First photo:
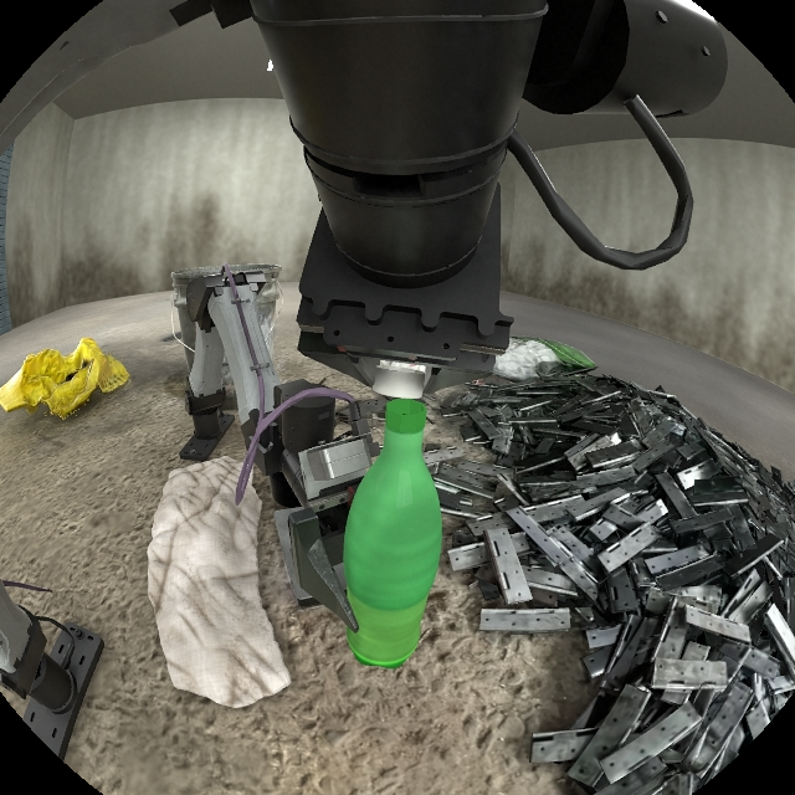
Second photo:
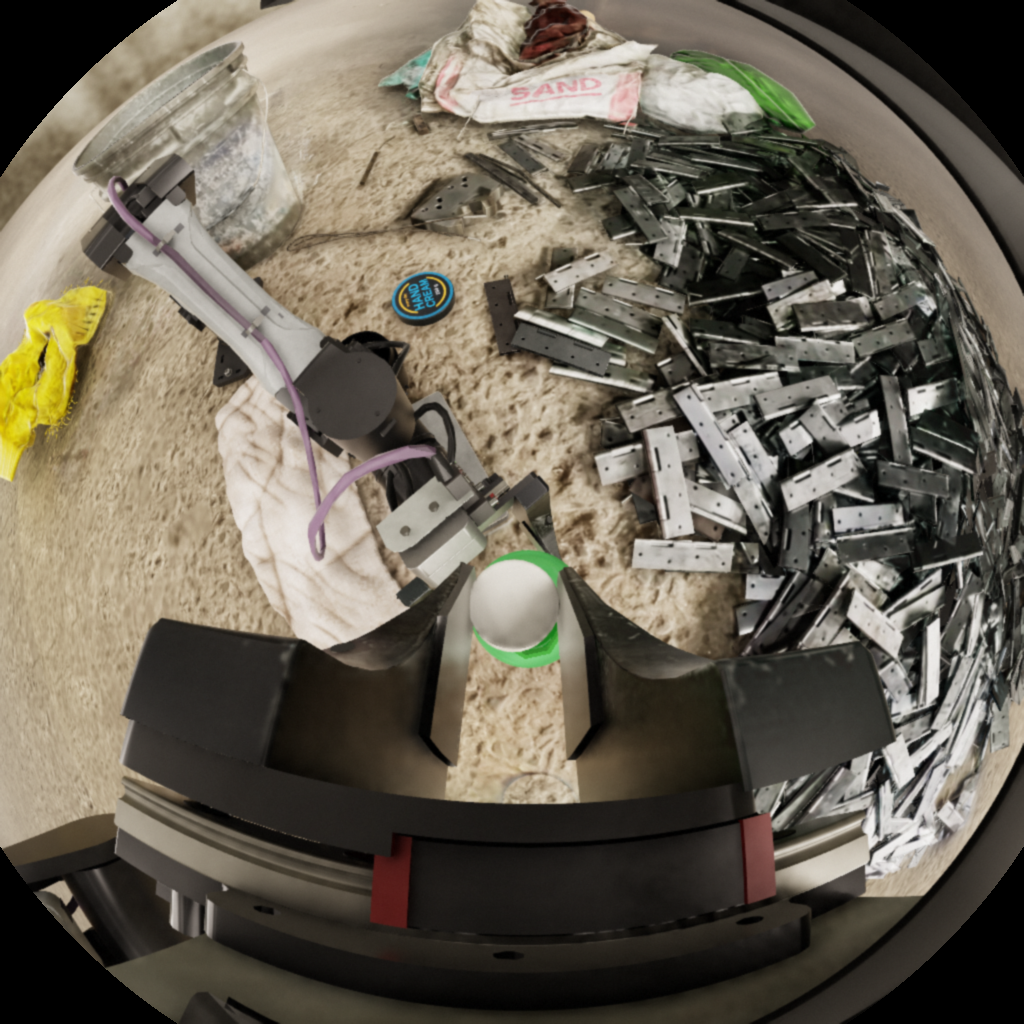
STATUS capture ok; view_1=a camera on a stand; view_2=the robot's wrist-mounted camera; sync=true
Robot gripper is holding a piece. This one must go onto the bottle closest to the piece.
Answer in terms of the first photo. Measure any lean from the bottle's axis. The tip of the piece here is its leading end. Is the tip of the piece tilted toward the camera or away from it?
toward
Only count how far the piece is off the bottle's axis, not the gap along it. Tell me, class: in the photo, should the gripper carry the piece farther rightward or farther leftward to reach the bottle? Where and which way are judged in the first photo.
It should carry it farther rightward.
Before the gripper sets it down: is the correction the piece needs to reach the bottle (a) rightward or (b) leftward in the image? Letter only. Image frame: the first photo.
a
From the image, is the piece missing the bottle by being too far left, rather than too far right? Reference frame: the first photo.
Yes
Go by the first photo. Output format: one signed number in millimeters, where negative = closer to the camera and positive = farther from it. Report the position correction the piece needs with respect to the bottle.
-6.5
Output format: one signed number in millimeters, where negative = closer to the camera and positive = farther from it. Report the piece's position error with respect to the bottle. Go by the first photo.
6.5
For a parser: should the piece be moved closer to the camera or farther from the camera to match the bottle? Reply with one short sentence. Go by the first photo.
It should be moved closer to the camera.
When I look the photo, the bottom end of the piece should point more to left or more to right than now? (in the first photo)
right
